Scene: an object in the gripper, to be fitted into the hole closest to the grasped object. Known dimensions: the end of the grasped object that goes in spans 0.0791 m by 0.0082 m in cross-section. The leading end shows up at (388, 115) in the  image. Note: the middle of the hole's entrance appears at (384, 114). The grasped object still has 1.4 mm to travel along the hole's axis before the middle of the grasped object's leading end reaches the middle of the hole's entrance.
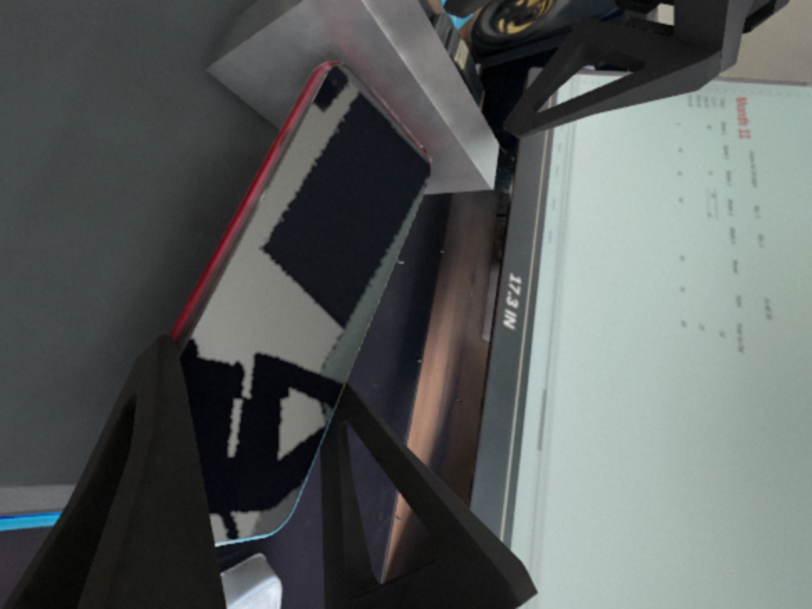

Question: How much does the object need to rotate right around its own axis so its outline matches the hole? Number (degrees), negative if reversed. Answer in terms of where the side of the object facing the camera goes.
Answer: 1.6
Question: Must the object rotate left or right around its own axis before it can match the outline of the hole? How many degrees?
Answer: 1.6° right
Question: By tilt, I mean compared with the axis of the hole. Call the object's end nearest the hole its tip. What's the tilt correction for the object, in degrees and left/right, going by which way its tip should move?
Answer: 8.4° left
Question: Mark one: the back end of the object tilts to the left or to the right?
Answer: left
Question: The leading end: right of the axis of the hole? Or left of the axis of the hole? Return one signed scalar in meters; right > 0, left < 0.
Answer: 0.0020
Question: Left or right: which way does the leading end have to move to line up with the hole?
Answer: Left
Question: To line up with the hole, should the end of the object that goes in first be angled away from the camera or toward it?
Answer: away
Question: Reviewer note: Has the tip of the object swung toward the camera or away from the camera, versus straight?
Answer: The tip has swung 7.7° toward the camera.
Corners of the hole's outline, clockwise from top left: (315, 49), (334, 39), (435, 162), (417, 164)
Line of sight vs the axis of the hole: 52.7°
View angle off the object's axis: 60.6°
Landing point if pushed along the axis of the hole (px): (389, 112)
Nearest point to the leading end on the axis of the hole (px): (383, 116)
